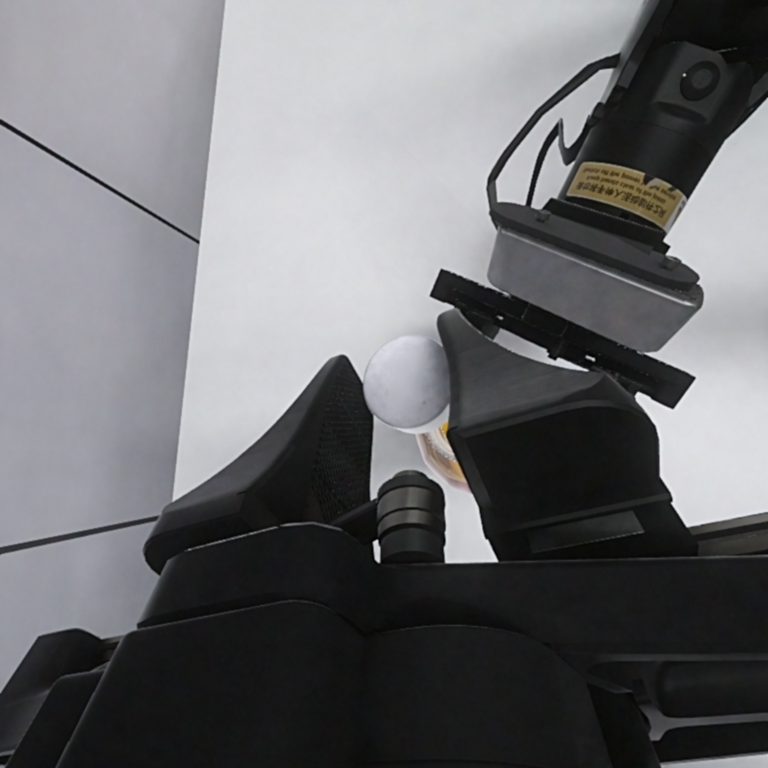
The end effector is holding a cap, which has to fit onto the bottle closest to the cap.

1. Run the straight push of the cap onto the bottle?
Not yet. Swing the cap's rear end 5.8° down in the image, pivoting on its leading end. Shift the cap 12.8 mm right and 10.7 mm down in the image. Then guide it straight on.
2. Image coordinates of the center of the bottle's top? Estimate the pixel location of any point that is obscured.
x=460, y=421
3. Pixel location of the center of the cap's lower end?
x=417, y=388
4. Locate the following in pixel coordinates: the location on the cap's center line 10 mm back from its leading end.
x=408, y=381
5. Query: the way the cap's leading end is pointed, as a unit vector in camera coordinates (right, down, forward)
[0.37, 0.24, 0.90]
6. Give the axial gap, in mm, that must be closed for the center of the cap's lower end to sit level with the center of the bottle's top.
Can't tell exactly from nearly end-on: roughly 1 to 16 mm. A look from the side would help.
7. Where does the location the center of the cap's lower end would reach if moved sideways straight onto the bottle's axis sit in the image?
x=456, y=420
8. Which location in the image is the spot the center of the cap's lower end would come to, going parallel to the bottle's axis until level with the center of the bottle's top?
x=422, y=391
